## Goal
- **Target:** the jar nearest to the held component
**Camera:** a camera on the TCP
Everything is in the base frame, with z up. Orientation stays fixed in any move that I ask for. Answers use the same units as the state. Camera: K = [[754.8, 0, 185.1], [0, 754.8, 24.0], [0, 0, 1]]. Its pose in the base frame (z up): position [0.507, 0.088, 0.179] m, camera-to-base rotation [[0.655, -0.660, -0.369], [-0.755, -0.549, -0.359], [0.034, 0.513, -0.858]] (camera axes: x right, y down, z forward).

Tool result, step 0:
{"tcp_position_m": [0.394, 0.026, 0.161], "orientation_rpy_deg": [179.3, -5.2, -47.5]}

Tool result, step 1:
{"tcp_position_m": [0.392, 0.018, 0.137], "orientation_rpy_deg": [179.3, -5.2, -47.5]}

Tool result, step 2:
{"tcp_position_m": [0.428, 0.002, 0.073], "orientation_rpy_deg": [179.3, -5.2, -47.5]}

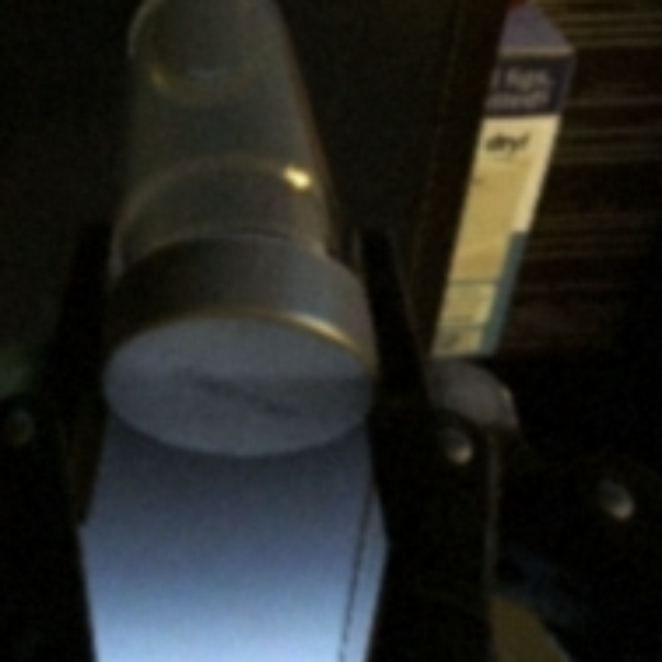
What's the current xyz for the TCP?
[0.428, 0.002, 0.073]
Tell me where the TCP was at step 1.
[0.392, 0.018, 0.137]
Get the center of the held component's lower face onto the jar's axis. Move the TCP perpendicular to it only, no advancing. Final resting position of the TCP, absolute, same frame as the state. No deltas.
[0.428, 0.002, 0.073]
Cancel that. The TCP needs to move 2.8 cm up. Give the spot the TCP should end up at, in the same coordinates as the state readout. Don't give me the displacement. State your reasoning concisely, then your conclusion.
Now at [0.428, 0.002, 0.073]
Move by [0.000, 0.000, 0.028]
x: 0.428 + 0.000 = 0.428
y: 0.002 + 0.000 = 0.002
z: 0.073 + 0.028 = 0.101
Answer: [0.428, 0.002, 0.101]
